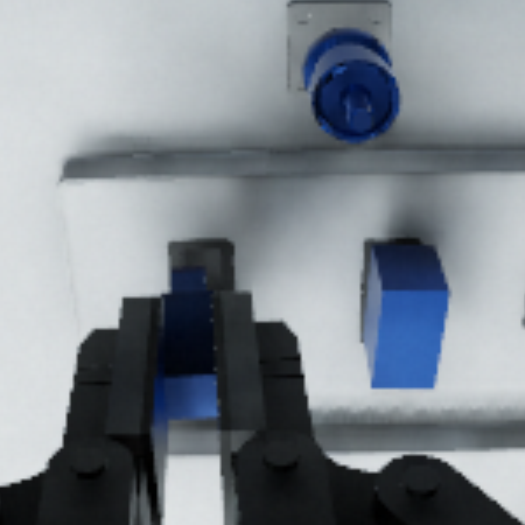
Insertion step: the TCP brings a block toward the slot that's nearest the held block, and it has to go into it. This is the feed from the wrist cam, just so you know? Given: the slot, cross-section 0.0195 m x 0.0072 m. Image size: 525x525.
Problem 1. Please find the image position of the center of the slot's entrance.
(203, 294)
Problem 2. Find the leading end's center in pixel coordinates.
(190, 306)
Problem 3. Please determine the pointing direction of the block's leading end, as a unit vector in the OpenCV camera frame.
[0.04, -0.64, 0.76]
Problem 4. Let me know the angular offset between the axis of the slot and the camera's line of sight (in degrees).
32.7°
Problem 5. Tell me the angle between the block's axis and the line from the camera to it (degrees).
36.0°
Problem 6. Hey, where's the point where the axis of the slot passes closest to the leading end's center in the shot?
(202, 299)
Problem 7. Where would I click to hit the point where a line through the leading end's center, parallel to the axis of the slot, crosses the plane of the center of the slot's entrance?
(191, 301)
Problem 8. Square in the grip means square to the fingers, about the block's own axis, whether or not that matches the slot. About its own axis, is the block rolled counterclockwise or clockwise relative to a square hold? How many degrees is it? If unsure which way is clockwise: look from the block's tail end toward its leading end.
counterclockwise, 0.2°
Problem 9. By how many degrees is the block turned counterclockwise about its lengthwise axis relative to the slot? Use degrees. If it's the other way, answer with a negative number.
+0.5
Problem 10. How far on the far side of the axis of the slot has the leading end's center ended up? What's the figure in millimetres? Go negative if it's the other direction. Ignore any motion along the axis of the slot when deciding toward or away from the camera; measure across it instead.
+1.8
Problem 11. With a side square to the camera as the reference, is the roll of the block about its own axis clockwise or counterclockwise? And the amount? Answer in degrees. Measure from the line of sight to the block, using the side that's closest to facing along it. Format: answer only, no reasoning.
counterclockwise, 3.1°
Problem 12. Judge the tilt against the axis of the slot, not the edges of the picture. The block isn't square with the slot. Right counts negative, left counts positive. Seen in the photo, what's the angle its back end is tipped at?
-2.7°
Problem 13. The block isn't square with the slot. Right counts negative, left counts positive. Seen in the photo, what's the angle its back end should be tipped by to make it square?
2.7°
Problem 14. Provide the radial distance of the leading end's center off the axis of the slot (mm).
2.8 mm
